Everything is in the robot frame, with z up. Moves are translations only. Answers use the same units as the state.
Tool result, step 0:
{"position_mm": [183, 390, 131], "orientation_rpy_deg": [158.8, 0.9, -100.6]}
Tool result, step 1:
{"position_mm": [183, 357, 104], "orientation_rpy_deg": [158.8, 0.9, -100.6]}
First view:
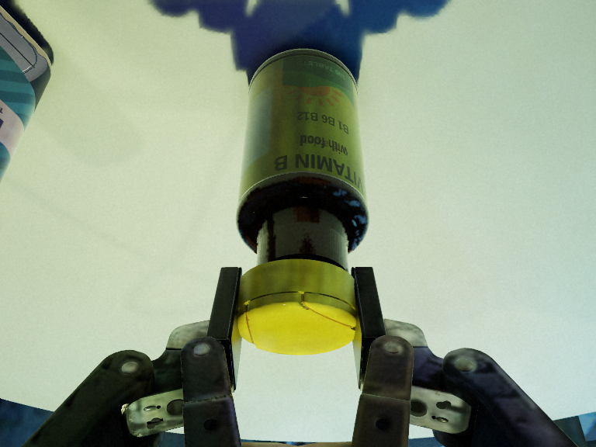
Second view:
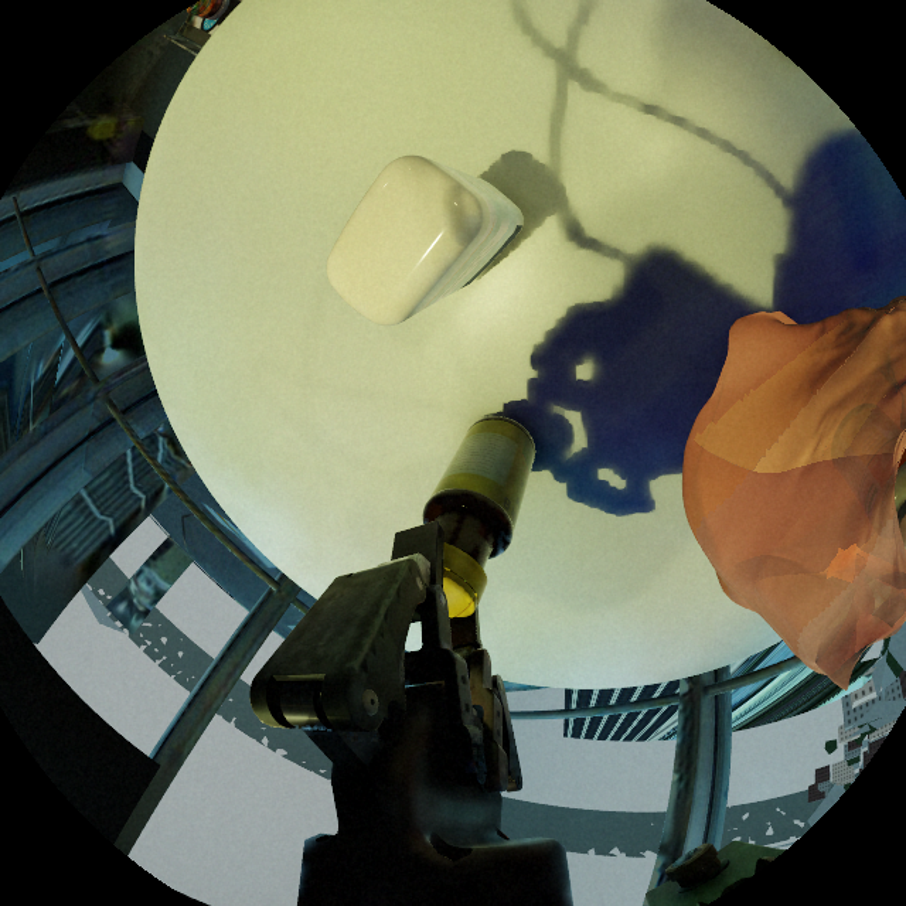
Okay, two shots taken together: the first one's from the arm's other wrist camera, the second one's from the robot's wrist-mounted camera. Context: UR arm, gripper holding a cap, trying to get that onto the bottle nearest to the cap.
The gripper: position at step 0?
[183, 390, 131]

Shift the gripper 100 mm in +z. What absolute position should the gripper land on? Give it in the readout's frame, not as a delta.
[183, 357, 204]

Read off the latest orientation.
[158.8, 0.9, -100.6]
